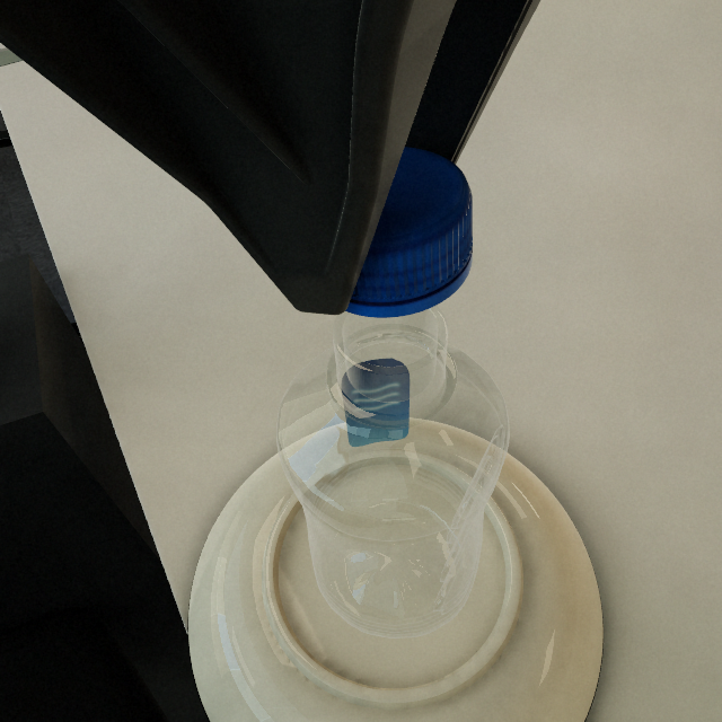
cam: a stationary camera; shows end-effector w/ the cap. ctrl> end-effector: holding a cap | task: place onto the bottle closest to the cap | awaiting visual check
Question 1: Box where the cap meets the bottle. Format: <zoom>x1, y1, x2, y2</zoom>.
<zoom>230, 220, 510, 500</zoom>
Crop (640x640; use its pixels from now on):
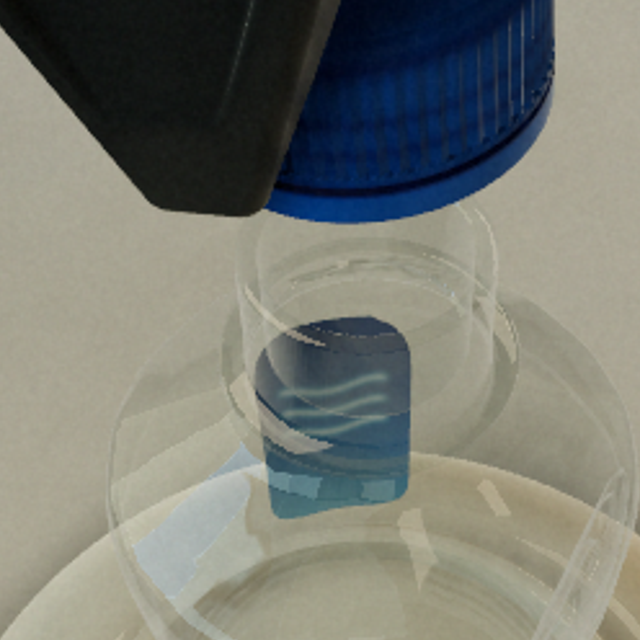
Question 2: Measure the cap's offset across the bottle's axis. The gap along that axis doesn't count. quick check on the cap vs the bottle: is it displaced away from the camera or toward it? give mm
toward the camera, 3 mm
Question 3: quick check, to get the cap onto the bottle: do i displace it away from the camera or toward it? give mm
away from the camera, 3 mm
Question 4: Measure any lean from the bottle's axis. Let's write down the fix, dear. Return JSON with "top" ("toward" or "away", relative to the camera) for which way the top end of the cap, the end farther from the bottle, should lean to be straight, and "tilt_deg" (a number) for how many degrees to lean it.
{"top": "toward", "tilt_deg": 2}
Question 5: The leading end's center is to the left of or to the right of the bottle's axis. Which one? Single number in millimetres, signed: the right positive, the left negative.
0
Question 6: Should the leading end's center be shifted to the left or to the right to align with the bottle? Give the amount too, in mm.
0 mm
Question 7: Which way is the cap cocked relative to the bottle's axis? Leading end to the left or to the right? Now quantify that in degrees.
right, 4°
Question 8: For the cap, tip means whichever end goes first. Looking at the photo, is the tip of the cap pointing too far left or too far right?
It's pointing too far right.
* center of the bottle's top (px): [365, 248]
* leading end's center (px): [366, 93]
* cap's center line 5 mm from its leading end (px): [361, 47]
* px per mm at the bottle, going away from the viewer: 7.4
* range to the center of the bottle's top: 14.3 cm
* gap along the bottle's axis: 23 mm
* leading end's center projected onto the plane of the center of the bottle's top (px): [369, 269]
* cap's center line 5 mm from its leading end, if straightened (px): [365, 48]
